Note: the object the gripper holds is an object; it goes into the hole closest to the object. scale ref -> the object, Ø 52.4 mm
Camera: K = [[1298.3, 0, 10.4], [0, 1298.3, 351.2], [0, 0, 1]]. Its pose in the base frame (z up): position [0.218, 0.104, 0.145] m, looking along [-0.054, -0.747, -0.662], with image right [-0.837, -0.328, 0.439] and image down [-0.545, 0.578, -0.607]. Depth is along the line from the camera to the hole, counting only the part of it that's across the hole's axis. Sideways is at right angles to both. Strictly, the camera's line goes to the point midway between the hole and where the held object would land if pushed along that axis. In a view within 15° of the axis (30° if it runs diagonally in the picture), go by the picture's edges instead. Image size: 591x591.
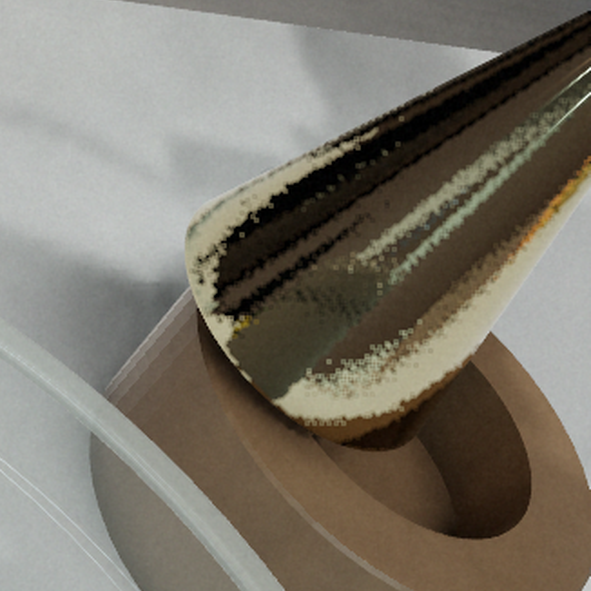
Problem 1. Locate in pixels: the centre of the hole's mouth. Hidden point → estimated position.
[404, 403]
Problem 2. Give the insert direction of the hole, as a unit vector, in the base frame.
[0.00, 0.00, -1.00]
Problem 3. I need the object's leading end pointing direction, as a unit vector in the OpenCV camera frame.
[-0.52, 0.55, 0.65]
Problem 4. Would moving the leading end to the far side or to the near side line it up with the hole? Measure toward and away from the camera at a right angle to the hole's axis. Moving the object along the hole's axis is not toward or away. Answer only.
far side
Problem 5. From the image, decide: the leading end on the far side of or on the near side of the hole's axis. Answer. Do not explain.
near side
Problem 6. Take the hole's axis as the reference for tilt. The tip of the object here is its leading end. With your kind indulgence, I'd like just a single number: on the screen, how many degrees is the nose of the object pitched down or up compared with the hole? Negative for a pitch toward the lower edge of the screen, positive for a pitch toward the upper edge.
+5°
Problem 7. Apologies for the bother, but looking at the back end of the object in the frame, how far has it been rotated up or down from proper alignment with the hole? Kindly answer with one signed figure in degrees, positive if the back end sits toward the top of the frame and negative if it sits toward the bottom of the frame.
-5°
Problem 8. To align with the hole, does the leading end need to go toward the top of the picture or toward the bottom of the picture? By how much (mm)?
down, 21 mm
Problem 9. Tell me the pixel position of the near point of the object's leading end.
[241, 375]
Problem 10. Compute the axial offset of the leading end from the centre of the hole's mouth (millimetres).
3 mm
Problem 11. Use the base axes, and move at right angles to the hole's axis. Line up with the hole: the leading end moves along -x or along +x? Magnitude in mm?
-x, 22 mm
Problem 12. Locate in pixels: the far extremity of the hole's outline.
[456, 346]
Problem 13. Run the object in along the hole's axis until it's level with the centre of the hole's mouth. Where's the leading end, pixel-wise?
[298, 328]
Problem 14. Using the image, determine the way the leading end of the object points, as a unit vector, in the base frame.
[0.10, 0.00, -1.00]
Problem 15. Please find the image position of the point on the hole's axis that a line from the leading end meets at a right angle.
[415, 393]
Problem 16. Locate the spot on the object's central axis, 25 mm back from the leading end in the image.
[415, 227]
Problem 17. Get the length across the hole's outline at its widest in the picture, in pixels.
321 px
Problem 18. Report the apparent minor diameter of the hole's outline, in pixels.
169 px
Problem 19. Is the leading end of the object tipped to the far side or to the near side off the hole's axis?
near side
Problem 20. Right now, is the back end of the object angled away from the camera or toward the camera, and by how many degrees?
Away from the camera, 2 degrees
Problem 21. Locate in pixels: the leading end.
[308, 318]
